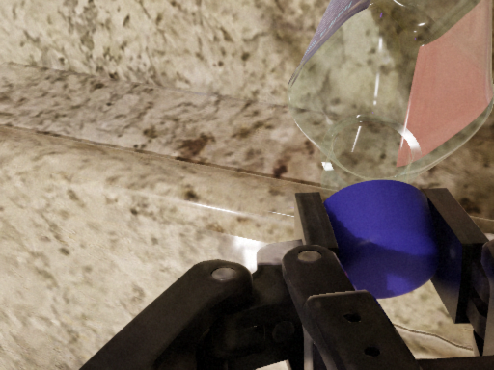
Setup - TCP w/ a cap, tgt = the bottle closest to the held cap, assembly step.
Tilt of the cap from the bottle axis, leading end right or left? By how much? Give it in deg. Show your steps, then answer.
Leading end at (371, 214)
20 mm back along its center line: (383, 276)
If it were straight, that would be at (359, 267)
The difference has a component of 25.6 px right
At about 3.98 px/mm, that's 25.6 / 3.98 = 6.4 mm
Its tail end leans asin(6.4 / 20) = 19° that way, so its leading end points left
So: left, 19 deg
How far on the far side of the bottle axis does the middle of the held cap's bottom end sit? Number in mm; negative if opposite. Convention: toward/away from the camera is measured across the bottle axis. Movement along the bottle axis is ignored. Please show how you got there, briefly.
Leading end at (371, 214), bottle at (362, 185)
Gap along the axis ≈ 12.7 mm
Pushed straight on, it lands at (378, 186)
Its miss has a component of 3.4 px to the near side
Scale that way ≈ 2.54 px/mm
Offset = 3.4 / 2.54 = 1.3 mm
So: -1.3
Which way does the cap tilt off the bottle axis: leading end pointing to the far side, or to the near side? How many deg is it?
near side, 8 deg
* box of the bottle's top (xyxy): [320, 151, 406, 217]
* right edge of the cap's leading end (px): (427, 213)
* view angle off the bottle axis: 41 deg
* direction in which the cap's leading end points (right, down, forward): [-0.02, -0.76, 0.64]
